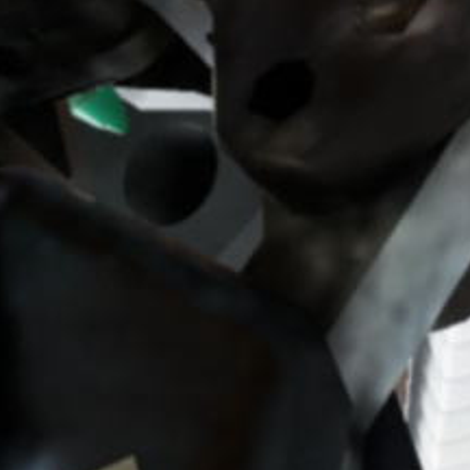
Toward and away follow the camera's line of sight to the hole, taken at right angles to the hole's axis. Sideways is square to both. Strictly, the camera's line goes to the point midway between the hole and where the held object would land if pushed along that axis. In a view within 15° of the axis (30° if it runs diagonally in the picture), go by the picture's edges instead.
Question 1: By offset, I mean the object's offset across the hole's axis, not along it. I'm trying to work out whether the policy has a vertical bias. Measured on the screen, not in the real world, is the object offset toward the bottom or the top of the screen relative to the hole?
Top
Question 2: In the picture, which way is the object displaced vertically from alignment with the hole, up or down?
Up
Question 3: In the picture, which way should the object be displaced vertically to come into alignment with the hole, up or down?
Down
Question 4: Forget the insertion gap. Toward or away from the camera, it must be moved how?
Toward the camera
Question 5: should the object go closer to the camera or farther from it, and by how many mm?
closer to the camera, 9.5 mm
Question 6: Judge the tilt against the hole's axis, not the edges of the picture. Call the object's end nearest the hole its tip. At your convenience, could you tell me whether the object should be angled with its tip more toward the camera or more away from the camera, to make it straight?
Away
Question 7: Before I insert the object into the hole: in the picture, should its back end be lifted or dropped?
Dropped
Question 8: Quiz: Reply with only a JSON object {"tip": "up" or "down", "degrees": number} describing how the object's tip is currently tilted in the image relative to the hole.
{"tip": "down", "degrees": 9}
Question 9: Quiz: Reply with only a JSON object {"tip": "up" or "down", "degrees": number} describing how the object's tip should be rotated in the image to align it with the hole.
{"tip": "up", "degrees": 9}
